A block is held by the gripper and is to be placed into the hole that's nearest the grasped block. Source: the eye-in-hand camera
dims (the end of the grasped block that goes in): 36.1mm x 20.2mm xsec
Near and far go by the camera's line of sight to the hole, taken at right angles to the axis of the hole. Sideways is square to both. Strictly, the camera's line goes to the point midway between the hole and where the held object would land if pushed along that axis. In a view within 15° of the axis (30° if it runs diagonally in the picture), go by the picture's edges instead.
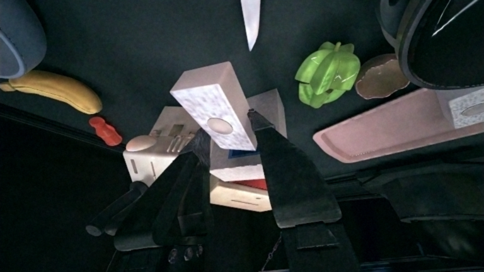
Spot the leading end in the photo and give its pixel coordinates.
(240, 140)
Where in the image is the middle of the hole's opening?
(249, 143)
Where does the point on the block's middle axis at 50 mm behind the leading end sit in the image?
(215, 103)
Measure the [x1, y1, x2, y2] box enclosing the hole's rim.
[231, 129, 267, 156]
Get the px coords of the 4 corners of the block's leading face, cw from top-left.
(227, 132), (260, 132), (256, 151), (221, 148)
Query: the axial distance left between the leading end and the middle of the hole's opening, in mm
21.3 mm
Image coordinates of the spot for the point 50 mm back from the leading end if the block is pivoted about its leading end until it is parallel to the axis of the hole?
(208, 104)
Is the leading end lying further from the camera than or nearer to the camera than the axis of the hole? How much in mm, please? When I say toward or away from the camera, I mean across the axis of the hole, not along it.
Nearer, 9.0 mm
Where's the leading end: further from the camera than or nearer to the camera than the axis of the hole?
Nearer
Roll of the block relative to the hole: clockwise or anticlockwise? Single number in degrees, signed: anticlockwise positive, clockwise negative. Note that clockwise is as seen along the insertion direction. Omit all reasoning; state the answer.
-9
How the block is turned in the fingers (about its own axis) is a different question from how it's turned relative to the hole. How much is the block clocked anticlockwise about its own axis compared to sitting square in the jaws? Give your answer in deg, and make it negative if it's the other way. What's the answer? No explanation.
-20
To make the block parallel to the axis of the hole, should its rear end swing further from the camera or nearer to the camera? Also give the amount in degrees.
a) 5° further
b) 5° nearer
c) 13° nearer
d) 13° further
a
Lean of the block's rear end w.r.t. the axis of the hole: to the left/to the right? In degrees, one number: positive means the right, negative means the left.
6
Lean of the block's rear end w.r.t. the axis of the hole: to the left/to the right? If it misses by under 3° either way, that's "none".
Right
